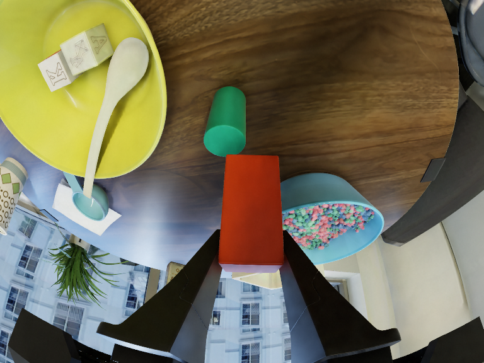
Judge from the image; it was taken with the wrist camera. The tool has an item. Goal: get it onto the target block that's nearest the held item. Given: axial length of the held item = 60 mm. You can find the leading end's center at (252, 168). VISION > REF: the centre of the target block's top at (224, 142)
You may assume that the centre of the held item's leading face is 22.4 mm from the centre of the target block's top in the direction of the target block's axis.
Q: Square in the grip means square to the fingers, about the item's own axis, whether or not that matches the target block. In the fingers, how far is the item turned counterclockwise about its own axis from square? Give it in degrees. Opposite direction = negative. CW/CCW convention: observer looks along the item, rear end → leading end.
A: 0
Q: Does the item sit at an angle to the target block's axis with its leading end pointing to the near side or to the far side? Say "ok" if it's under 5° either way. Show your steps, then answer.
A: Leading end at (252, 168)
50 mm back along its center line: (250, 251)
If it were straight, that would be at (251, 245)
The difference has a component of 7.3 px to the far side
At about 0.8 px/mm, that's 7.3 / 0.8 = 9.1 mm
Its rear end leans asin(9.1 / 50) = 10° that way, so its leading end points to the near side
Final answer: near side
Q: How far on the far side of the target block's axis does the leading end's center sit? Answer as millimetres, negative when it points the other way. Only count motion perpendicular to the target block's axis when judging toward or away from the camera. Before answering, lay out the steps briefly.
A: Leading end at (252, 168), target block at (224, 142)
Gap along the axis ≈ 22.4 mm
Pushed straight on, it lands at (252, 144)
Its miss has a component of 0.4 px to the far side
Scale that way ≈ 1.13 px/mm
Offset = 0.4 / 1.13 = 0.4 mm
Final answer: +0.4
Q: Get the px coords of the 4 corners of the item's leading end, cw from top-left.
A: (226, 153), (278, 154), (274, 180), (230, 180)
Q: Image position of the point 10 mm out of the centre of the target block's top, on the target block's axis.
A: (223, 152)
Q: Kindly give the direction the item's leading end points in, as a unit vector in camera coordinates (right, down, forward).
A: [0.03, -0.87, 0.49]
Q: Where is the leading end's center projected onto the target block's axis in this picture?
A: (221, 166)
